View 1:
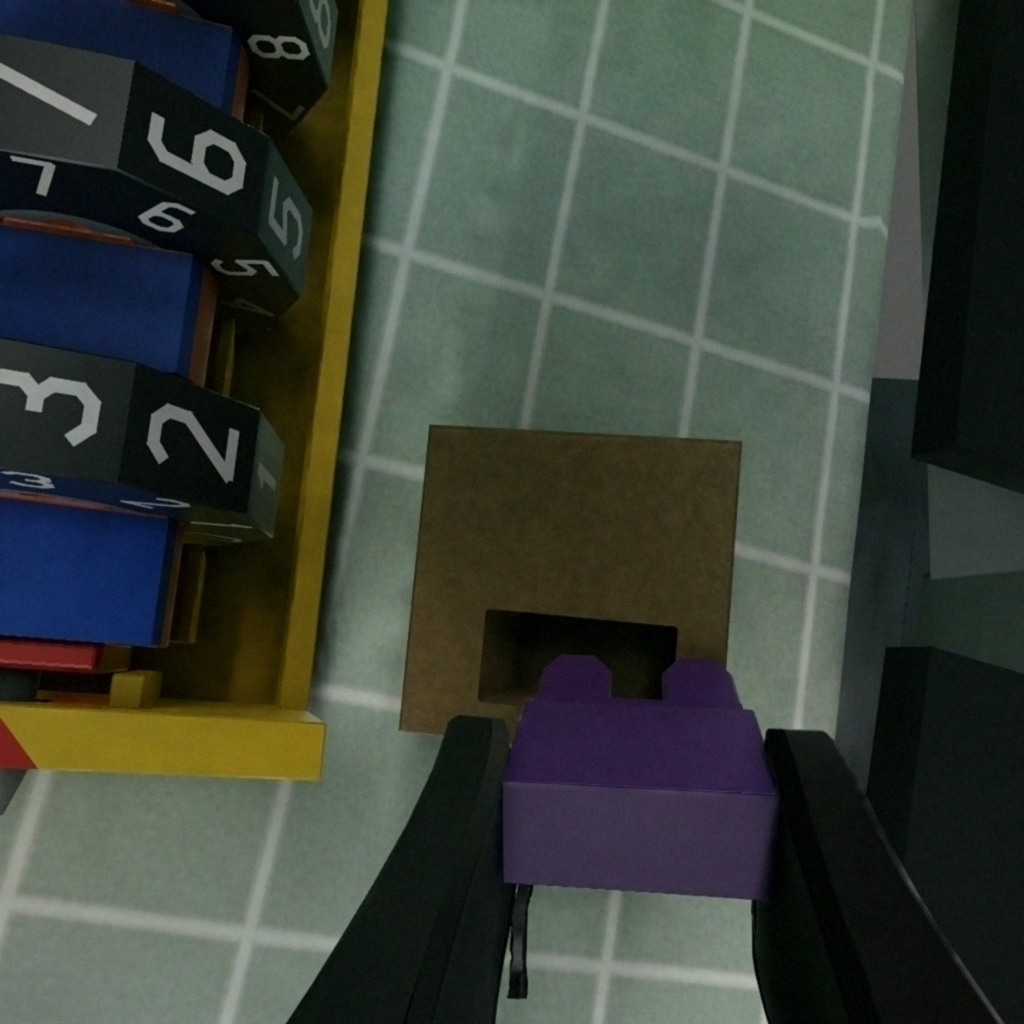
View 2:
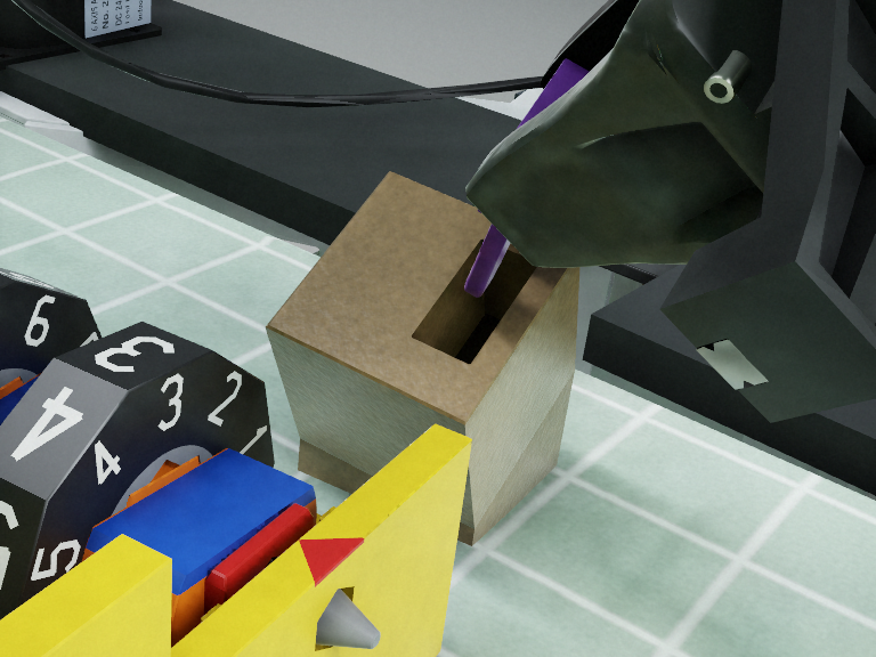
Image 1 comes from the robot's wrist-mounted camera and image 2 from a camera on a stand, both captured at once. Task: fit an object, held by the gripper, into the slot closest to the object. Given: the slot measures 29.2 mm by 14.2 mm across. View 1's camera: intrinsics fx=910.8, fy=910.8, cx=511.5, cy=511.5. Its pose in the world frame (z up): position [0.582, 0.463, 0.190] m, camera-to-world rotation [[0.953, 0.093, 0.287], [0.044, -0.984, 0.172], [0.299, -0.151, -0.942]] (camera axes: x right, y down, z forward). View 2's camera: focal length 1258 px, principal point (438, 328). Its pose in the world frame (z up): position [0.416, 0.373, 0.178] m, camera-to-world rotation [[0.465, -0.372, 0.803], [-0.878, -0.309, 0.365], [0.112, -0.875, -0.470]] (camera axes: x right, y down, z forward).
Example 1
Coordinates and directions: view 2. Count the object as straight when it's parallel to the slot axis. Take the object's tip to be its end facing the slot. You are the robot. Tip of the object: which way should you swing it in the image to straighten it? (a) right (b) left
a
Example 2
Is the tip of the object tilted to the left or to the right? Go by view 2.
The tip is tilted to the left.
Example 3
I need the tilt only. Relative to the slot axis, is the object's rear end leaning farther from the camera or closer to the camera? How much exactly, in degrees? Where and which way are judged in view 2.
closer, 4 deg
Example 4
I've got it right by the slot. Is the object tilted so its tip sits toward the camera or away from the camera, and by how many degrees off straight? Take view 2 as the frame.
Tip away from the camera, 4°
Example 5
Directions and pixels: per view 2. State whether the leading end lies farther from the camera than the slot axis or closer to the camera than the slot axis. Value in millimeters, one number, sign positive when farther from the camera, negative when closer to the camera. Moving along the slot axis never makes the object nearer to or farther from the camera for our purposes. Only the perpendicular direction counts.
+8.2
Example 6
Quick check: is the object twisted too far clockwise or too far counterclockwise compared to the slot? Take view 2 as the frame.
counterclockwise
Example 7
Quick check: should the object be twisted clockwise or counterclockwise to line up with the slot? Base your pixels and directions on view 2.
clockwise
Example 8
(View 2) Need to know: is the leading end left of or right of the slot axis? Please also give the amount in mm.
right, 4.4 mm
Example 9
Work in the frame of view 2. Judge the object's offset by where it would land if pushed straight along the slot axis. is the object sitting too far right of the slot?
yes
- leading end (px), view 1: (636, 668)
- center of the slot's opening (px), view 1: (575, 664)
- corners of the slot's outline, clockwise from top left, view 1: (486, 608), (678, 626), (670, 724), (477, 701)
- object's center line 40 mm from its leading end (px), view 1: (637, 804)
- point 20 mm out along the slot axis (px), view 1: (554, 673)
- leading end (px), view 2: (495, 257)
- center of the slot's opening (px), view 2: (476, 299)
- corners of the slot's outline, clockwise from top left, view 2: (481, 238), (539, 263), (470, 365), (410, 336)
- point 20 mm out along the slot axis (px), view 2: (472, 240)
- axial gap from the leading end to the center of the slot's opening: 3.3 mm
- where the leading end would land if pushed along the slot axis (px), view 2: (495, 267)
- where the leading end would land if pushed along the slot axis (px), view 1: (638, 667)
